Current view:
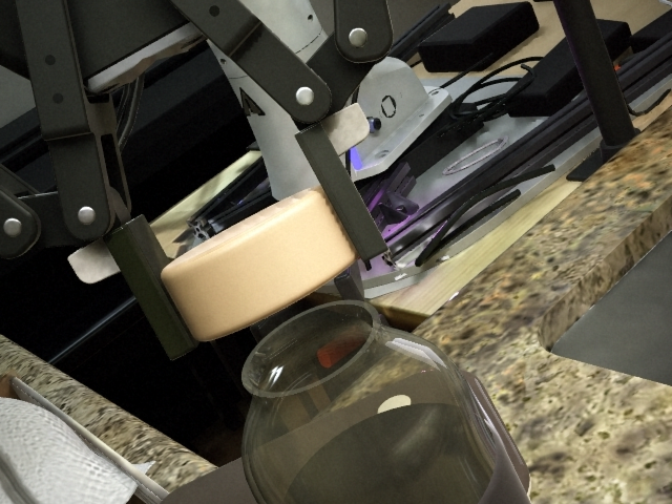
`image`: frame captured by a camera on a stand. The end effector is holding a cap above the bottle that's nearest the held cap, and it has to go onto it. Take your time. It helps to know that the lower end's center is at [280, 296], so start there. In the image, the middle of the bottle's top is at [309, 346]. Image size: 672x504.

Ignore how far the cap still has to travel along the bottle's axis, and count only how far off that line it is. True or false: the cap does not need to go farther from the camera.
True
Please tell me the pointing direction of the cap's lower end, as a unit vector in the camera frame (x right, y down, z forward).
[0.47, 0.87, 0.12]
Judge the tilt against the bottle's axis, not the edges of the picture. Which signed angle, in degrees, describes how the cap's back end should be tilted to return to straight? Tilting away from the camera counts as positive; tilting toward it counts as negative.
-17°
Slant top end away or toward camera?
toward
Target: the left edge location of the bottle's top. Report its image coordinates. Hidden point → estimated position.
[241, 383]
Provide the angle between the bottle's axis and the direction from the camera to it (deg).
62
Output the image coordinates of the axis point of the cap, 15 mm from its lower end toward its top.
[253, 246]
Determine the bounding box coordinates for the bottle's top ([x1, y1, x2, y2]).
[241, 299, 378, 397]
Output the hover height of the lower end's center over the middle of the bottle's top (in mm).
15.9
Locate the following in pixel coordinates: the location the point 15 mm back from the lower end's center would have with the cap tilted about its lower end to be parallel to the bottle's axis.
[254, 250]
